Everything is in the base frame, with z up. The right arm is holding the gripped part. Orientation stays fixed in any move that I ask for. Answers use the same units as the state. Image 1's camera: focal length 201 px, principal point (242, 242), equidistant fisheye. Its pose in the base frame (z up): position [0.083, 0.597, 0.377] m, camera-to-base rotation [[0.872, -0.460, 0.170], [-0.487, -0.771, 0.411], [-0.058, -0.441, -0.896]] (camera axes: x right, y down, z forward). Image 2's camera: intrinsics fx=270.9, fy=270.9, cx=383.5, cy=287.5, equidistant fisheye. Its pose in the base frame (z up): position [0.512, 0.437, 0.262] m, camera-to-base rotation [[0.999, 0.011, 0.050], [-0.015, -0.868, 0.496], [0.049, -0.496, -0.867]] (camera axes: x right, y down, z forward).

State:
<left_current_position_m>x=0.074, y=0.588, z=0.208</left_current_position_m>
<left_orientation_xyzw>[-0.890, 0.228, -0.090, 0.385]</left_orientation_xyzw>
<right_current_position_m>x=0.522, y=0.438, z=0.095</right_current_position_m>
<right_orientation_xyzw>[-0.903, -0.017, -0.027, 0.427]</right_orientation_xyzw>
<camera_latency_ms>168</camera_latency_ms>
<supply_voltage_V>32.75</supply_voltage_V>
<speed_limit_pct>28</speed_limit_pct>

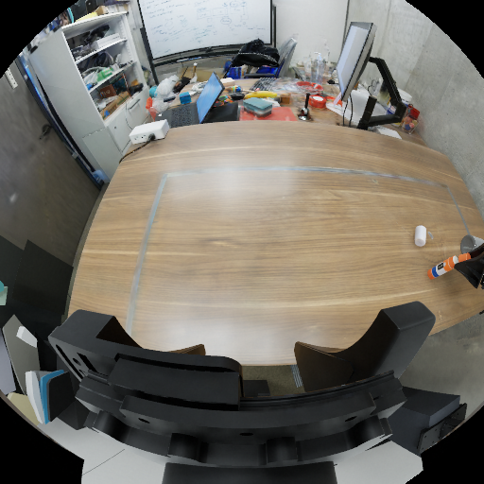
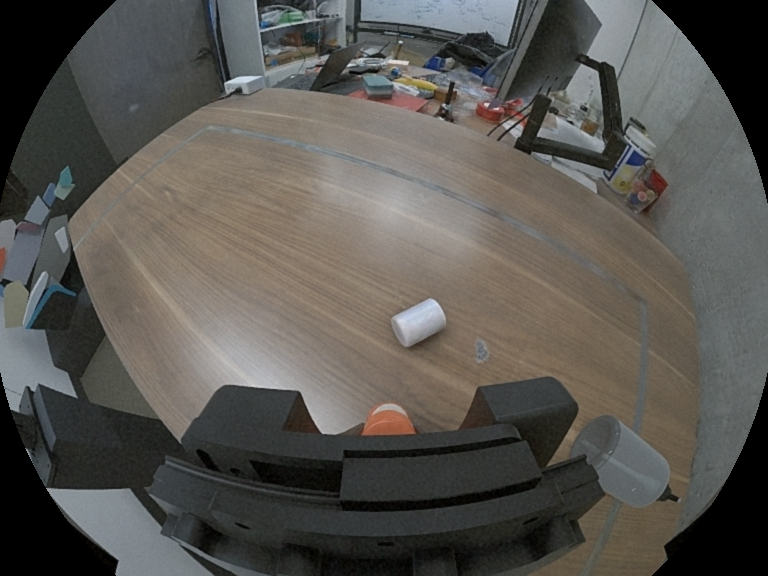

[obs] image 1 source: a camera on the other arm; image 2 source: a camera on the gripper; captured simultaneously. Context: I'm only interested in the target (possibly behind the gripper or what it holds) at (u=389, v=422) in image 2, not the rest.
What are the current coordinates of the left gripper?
x=0.074, y=0.588, z=0.208

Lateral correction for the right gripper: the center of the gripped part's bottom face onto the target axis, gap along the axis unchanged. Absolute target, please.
x=0.523, y=0.445, z=0.095
